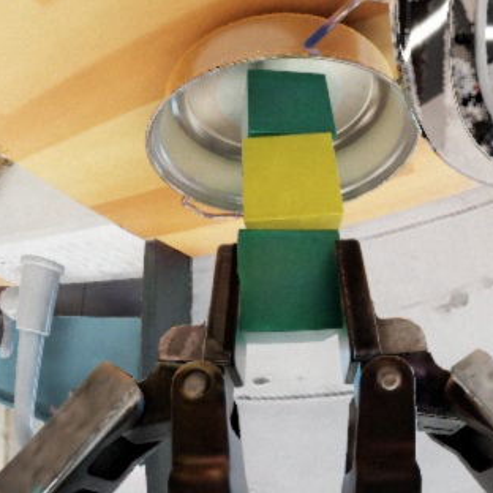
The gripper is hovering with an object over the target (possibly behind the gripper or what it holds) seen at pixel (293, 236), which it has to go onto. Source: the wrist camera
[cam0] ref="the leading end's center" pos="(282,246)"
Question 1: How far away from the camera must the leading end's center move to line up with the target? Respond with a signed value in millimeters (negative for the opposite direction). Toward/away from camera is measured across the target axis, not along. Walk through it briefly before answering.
Leading end at (282,246), target at (293,236)
Gap along the axis ≈ 3.1 mm
Pushed straight on, it lands at (281,237)
Its miss has a component of 0.5 px away from the camera
Scale that way ≈ 1.13 px/mm
Offset = 0.5 / 1.13 = 0.4 mm
Answer: -0.4
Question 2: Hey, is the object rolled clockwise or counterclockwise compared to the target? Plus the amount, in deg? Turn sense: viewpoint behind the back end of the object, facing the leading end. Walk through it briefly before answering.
Across its leading end, its midline runs from (235,246) to (327,246)
Matched to the target, that would run from (235,249) to (328,243)
So it's rolled about 10° clockwise
Answer: 10 degrees clockwise
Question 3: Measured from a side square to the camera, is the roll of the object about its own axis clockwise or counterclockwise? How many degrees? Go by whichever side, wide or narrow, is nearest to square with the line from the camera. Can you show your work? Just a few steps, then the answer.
Across its leading end, its midline runs from (235,246) to (327,246)
Square to the camera, that would run from (235,248) to (328,243)
So it's rolled about 10° clockwise
Answer: 10 degrees clockwise
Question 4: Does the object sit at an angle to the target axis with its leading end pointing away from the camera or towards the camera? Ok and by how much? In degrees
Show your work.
If it were straight, the object would be seen about 70° from end-on
It's seen about 69° from end-on
Its back end leans 70 - 69 = 1° towards the camera, so its leading end points away from the camera
Answer: 1 degree away
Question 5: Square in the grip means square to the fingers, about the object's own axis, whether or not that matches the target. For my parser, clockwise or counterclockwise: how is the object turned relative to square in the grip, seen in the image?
clockwise
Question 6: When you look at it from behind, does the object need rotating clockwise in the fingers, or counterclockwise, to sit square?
counterclockwise
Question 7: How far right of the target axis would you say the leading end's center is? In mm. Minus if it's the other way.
-3.9
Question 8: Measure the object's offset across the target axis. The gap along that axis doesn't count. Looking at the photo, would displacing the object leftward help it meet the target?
No
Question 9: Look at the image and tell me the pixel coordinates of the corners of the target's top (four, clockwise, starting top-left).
(242,220), (345,213), (335,247), (251,253)
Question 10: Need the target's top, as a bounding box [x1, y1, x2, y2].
[242, 213, 345, 253]
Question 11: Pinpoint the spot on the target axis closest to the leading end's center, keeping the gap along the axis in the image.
(294,245)
